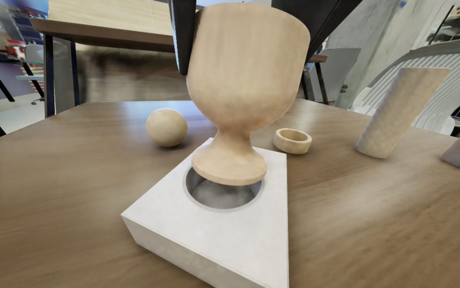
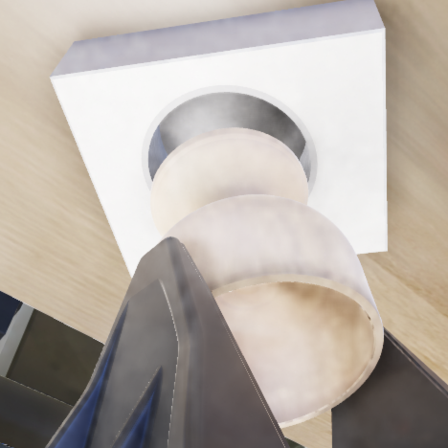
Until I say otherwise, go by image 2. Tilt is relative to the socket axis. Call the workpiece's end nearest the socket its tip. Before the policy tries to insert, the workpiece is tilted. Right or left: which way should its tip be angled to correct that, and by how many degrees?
Right, 11 degrees

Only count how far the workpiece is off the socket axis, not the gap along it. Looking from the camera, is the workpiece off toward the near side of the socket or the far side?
Far side

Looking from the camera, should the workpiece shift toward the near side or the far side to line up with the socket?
Near side

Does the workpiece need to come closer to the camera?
Yes.

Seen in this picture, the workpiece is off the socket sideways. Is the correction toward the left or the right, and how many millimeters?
Toward the left, 0.8 mm
